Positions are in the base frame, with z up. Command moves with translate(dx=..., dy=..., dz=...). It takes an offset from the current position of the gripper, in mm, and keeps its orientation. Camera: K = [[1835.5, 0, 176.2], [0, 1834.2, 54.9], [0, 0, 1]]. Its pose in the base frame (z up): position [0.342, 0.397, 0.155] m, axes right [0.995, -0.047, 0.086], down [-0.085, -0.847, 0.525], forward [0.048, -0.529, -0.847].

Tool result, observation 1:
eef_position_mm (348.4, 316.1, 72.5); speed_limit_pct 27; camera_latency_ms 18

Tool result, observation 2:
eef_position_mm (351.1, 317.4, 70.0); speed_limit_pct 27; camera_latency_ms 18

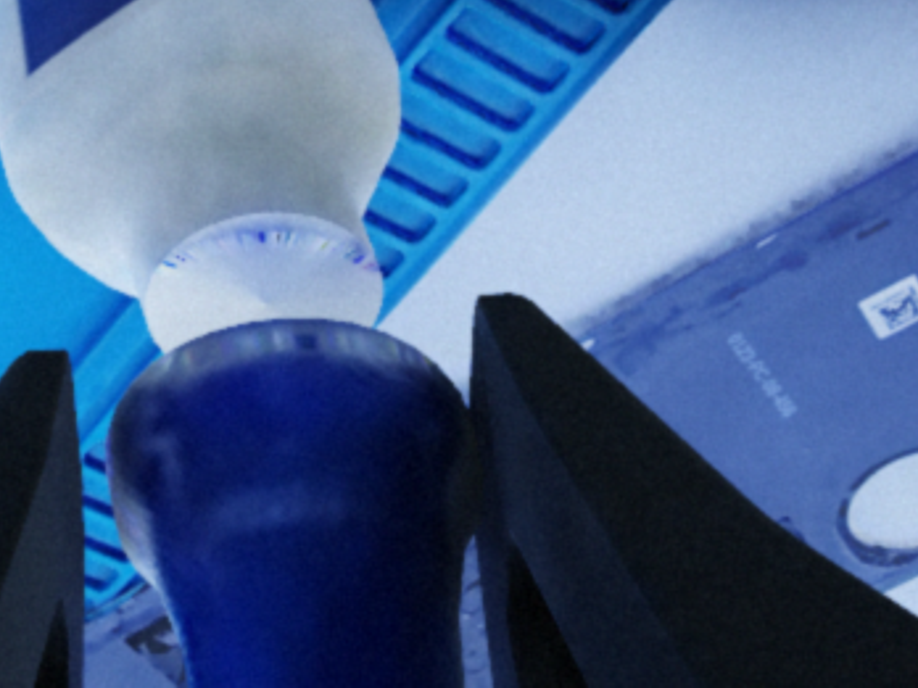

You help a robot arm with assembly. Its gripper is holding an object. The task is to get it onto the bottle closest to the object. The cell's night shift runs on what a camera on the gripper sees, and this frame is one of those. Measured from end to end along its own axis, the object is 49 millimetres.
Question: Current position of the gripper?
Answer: (351.1, 317.4, 70.0)
